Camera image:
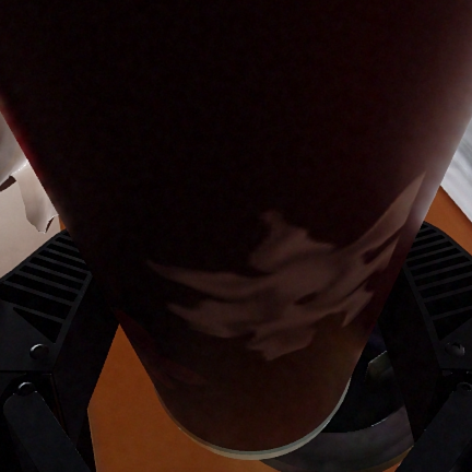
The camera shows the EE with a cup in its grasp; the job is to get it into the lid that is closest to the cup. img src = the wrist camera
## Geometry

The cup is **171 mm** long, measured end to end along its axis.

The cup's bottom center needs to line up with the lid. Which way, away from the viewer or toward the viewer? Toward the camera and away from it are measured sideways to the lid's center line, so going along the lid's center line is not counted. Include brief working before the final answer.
Bottom at (251, 364), lid at (325, 343)
Gap along the axis ≈ 12.3 mm
Pushed straight in, it lands at (251, 383)
Its miss has a component of 47.0 px toward the viewer
Scale that way ≈ 2.37 px/mm
Offset = 47.0 / 2.37 = 19.8 mm
So: away
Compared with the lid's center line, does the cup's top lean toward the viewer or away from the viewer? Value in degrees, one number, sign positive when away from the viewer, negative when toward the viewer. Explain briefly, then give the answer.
If it were straight, the cup would be seen about 32° from end-on
It's seen about 24° from end-on
Its top leans 32 - 24 = 8° toward the viewer, so its bottom points away from the viewer
So: -8
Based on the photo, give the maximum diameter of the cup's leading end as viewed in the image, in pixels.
188
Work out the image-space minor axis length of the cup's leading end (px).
175
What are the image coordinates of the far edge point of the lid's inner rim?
(328, 270)
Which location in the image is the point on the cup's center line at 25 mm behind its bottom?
(250, 331)
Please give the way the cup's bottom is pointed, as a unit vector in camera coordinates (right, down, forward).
[0.02, 0.58, 0.81]
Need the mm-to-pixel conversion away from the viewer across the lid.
2.2
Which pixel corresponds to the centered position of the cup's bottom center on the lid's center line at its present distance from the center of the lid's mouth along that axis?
(328, 323)
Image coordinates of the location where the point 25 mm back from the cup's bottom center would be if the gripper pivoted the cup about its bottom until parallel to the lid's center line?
(251, 321)
